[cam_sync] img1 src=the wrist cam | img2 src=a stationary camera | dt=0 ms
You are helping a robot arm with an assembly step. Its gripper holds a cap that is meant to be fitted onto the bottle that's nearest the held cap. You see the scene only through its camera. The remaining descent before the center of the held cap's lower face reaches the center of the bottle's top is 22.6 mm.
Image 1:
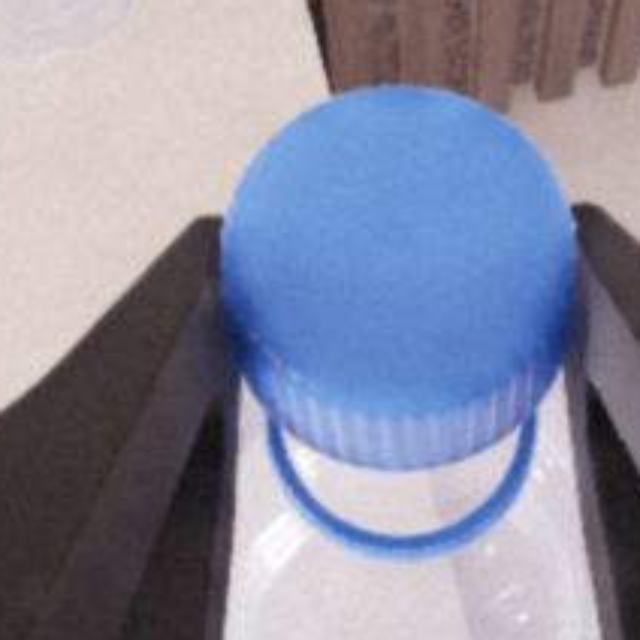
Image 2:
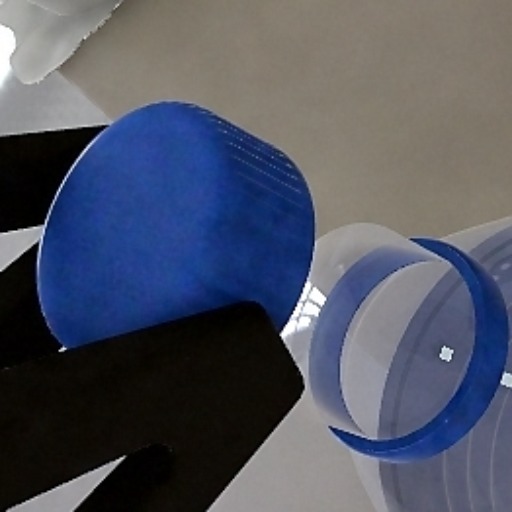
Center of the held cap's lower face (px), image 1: (399, 298)
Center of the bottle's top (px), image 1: (400, 377)
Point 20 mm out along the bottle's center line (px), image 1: (398, 307)
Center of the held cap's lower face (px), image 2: (211, 266)
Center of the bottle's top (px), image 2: (341, 320)
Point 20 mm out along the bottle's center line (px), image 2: (228, 271)
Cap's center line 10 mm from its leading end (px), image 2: (145, 234)
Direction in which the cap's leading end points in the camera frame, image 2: [0.61, 0.32, 0.73]
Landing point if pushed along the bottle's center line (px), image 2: (340, 322)
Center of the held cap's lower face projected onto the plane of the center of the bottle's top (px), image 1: (401, 378)
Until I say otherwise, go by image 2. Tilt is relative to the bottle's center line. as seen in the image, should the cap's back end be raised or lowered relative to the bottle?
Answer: it should be lowered.
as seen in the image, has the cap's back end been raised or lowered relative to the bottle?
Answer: it's been raised.
